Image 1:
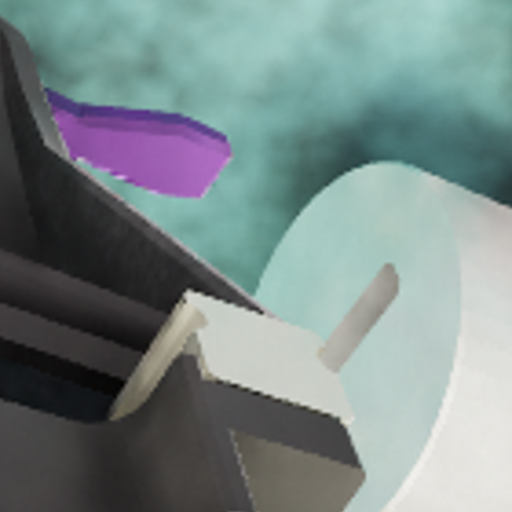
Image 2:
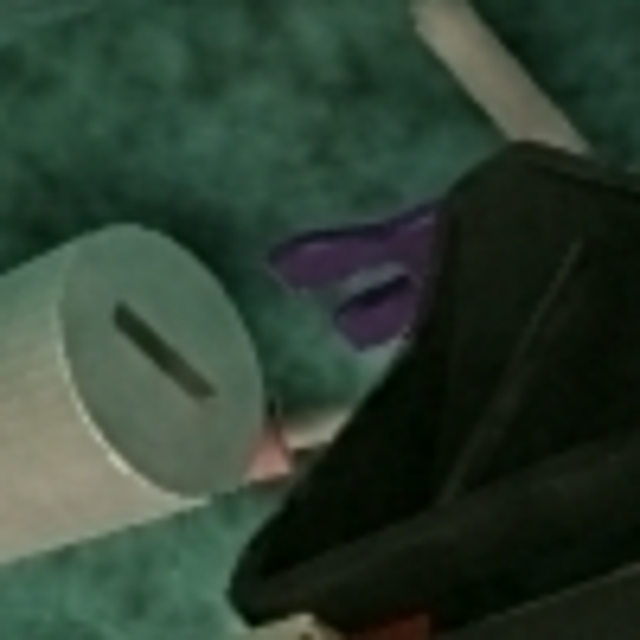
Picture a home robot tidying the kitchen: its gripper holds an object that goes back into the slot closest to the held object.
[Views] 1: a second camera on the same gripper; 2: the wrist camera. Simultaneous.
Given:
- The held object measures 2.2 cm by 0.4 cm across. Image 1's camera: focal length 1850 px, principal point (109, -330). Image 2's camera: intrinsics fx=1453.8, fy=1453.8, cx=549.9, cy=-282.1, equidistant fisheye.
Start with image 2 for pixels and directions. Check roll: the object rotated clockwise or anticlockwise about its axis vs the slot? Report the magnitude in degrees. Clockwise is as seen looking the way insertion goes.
anticlockwise, 3°
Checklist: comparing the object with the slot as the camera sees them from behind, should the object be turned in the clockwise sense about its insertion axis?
Yes
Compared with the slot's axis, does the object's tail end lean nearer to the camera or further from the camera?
further
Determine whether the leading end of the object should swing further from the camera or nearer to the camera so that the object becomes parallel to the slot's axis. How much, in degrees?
further, 2°
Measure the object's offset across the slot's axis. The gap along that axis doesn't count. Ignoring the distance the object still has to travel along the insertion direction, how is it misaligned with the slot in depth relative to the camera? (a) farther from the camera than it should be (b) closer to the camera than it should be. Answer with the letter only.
a
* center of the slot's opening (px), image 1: (339, 347)
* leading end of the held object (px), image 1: (180, 220)
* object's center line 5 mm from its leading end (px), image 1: (142, 204)
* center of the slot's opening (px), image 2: (168, 360)
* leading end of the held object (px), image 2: (312, 303)
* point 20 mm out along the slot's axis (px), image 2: (272, 317)
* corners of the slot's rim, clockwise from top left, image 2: (119, 297), (223, 395), (216, 419), (109, 321)
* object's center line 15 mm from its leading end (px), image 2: (399, 267)
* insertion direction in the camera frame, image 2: [-0.83, 0.50, 0.24]
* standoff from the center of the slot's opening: 23 mm
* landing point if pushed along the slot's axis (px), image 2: (195, 351)
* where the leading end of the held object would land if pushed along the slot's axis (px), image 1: (346, 286)
